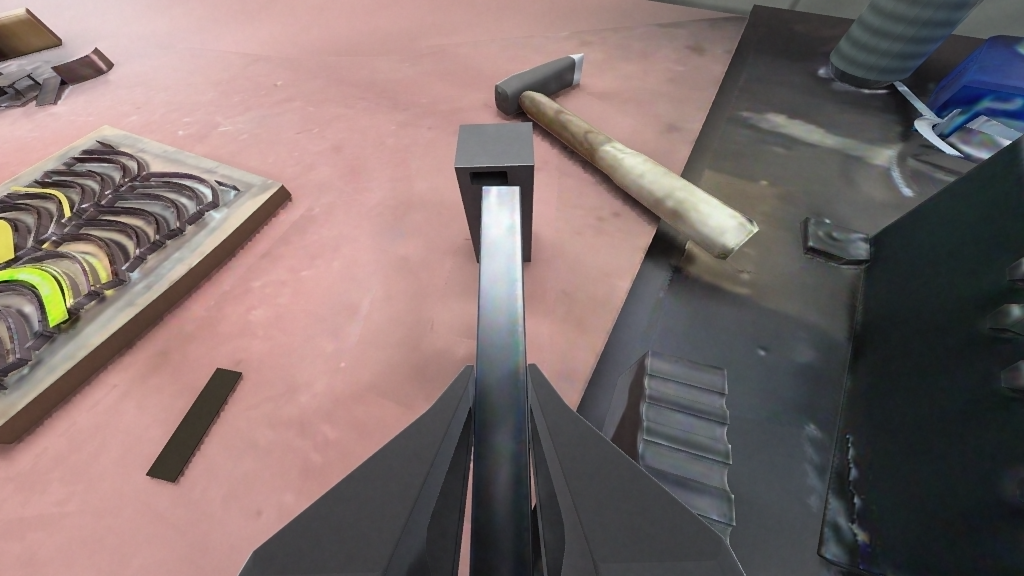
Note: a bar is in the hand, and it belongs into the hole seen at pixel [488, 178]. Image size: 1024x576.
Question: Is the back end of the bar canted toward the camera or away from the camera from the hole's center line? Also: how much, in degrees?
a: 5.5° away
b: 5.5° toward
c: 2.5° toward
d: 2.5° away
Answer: a
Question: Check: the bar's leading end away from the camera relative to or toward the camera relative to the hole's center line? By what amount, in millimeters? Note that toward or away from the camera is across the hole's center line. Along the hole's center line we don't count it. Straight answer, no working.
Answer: toward, 4.5 mm
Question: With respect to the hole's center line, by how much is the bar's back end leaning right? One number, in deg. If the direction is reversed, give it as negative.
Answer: 1.0
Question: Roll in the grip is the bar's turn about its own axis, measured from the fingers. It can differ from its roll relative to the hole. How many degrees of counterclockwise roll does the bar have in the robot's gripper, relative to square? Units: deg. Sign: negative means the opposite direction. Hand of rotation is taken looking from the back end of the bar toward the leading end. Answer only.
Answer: 0.4
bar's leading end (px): [501, 190]
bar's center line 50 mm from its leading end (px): [501, 278]
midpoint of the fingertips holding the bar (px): [501, 376]
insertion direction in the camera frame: [0.00, -0.87, 0.50]
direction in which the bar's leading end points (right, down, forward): [-0.01, -0.91, 0.41]
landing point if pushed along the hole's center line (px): [501, 172]
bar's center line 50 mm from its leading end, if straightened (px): [500, 272]
